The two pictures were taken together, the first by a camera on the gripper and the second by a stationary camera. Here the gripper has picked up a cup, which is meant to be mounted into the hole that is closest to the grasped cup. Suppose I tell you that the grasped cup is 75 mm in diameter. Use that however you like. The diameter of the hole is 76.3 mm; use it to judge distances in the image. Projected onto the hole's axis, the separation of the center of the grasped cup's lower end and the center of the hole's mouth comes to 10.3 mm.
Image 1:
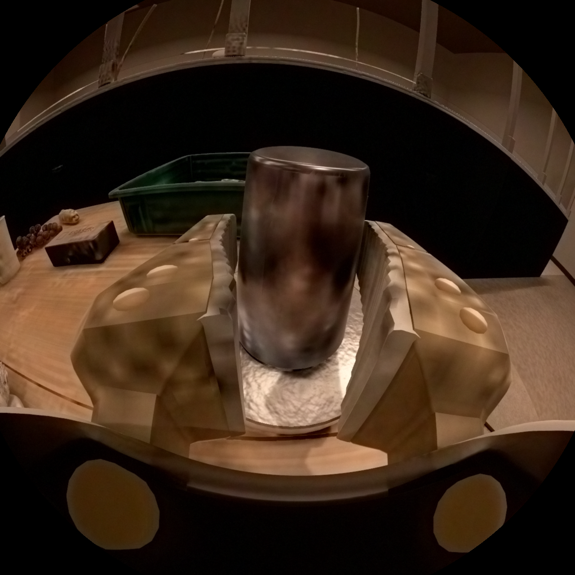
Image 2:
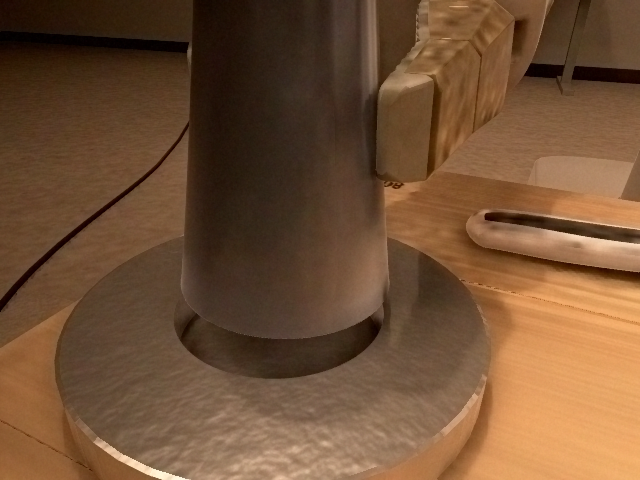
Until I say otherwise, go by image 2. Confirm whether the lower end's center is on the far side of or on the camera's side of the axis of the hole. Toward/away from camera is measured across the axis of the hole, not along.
far side

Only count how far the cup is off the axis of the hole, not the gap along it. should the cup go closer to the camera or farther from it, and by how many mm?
closer to the camera, 3 mm

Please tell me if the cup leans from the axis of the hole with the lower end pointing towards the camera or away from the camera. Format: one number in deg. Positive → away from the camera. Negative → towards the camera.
-1

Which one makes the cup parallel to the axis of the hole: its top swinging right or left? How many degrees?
1° left
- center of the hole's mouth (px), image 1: (289, 323)
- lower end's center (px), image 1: (290, 319)
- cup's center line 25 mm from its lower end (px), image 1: (293, 293)
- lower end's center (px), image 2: (286, 275)
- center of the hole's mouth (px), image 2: (280, 304)
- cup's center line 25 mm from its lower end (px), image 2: (286, 213)
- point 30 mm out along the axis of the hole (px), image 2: (278, 232)
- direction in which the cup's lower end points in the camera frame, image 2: [-0.04, 0.90, 0.44]
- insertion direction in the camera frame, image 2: [-0.02, 0.89, 0.46]
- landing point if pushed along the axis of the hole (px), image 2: (286, 299)
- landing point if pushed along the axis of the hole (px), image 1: (289, 328)

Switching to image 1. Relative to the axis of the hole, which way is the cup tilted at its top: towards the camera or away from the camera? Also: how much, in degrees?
1° towards
